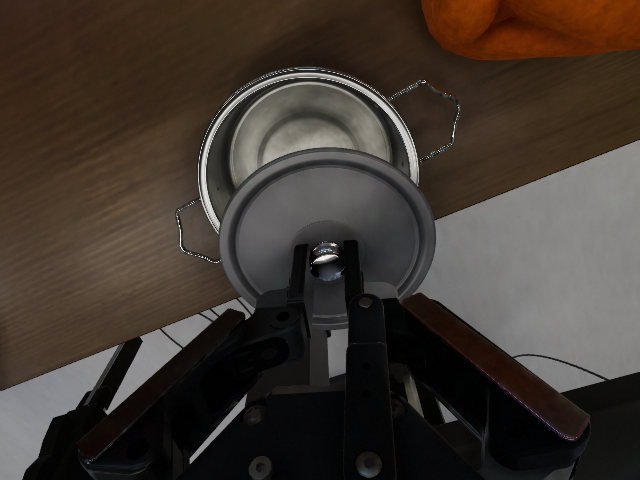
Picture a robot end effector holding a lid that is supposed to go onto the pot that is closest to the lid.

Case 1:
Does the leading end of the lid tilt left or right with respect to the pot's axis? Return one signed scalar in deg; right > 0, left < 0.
0
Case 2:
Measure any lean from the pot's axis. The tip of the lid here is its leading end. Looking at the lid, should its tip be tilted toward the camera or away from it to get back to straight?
away
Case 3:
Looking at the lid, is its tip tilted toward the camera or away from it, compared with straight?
toward
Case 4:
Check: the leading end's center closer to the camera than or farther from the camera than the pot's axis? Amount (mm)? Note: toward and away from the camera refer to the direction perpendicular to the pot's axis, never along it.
25.0 mm farther
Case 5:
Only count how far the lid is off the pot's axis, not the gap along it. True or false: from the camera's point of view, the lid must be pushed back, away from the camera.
False
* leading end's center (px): [327, 244]
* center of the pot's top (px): [308, 186]
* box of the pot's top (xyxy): [195, 66, 420, 280]
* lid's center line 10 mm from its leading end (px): [328, 256]
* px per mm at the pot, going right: 2.2
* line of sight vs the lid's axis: 33°
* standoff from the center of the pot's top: 7.3 mm
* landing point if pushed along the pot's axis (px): [327, 236]
